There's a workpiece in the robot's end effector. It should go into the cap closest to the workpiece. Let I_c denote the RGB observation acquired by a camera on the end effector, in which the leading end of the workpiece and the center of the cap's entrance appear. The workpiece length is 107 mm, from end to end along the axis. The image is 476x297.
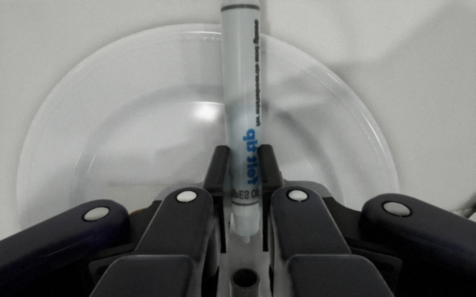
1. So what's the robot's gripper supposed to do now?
Tilt the workpiece's tail end 7° to the far side, pivoting on its leading end. Shift the workpiece 0.8 mm left and 3.4 mm to the far side. Then push it straight in.
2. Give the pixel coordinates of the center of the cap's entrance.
(244, 277)
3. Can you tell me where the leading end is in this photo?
(246, 242)
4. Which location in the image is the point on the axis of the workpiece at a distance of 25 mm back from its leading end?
(245, 194)
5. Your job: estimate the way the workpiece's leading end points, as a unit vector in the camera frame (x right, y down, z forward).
[0.03, 0.95, 0.31]
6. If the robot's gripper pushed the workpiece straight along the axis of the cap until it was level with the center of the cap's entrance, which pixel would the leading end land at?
(246, 283)
